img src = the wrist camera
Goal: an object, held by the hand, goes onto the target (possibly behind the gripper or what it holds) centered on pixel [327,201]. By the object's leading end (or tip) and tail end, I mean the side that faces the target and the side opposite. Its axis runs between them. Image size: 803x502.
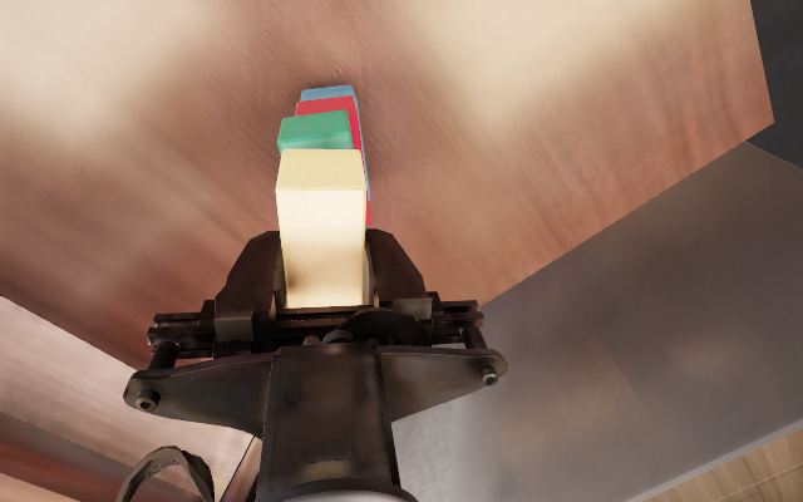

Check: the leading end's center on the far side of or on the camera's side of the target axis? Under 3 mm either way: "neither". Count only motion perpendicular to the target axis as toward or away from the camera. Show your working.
Leading end at [323, 217], target at [327, 201]
Gap along the axis ≈ 15.3 mm
Pushed straight on, it lands at [323, 200]
Its miss has a component of 1.2 px towards the camera
Scale that way ≈ 2.05 px/mm
Offset = 1.2 / 2.05 = 0.6 mm
Answer: neither
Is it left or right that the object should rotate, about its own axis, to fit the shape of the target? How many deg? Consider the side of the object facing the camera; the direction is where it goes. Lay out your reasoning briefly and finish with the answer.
Across its leading end, its midline runs from [287, 218] to [358, 217]
Matched to the target, that would run from [288, 223] to [358, 212]
So it's rolled about 9° right
Answer: 9 deg left
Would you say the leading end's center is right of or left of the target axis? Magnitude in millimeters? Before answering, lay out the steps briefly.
Leading end at [323, 217], target at [327, 201]
Gap along the axis ≈ 15.3 mm
Pushed straight on, it lands at [323, 200]
Its miss has a component of 4.0 px left
Scale that way ≈ 2.34 px/mm
Offset = 4.0 / 2.34 = 1.7 mm
Answer: 1.7 mm left
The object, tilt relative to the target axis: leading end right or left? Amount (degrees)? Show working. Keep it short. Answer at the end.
Leading end at [323, 217]
20 mm back along its center line: [324, 247]
If it were straight, that would be at [324, 245]
The difference has a component of 0.3 px right
At about 2.73 px/mm, that's 0.3 / 2.73 = 0.1 mm
Its tail end leans asin(0.1 / 20) = 0° that way
Answer: 0 deg
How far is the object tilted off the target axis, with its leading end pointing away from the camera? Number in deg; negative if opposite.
-4
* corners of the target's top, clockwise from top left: [275, 140], [351, 129], [370, 251], [307, 261]
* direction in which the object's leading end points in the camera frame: [-0.15, -0.61, 0.78]
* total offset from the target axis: 1.8 mm
